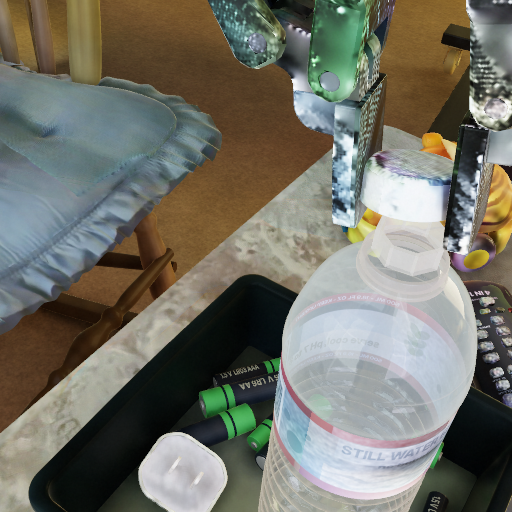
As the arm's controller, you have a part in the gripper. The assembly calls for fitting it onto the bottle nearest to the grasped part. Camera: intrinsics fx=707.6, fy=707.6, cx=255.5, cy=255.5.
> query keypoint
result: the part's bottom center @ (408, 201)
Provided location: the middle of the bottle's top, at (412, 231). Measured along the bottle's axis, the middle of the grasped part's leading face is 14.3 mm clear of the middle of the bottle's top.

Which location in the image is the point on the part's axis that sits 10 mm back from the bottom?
(414, 167)

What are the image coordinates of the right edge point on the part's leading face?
(459, 210)

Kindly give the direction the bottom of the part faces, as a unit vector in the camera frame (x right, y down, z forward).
[-0.06, 0.88, 0.46]

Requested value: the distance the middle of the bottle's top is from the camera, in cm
21.0 cm

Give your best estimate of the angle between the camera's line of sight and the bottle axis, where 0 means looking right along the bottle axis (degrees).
51.1 degrees

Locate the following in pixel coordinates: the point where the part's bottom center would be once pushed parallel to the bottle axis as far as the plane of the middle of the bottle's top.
(397, 240)

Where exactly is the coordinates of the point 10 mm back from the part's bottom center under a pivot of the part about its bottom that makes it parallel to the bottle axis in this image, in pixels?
(417, 172)

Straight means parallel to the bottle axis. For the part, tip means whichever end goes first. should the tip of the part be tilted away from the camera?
yes

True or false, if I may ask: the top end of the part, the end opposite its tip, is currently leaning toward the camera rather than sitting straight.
False

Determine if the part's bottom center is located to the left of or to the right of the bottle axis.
Left

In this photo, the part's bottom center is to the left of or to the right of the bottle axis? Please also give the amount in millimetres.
Left, 3.4 mm

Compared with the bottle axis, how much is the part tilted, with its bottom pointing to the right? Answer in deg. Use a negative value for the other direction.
+5.8

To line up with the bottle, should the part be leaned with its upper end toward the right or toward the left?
Its upper end should be leaned toward the right.

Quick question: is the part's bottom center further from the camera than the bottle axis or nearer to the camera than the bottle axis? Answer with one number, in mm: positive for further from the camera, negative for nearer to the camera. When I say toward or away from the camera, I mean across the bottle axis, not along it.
-6.0

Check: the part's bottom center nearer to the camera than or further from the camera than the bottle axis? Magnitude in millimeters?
Nearer, 6.0 mm
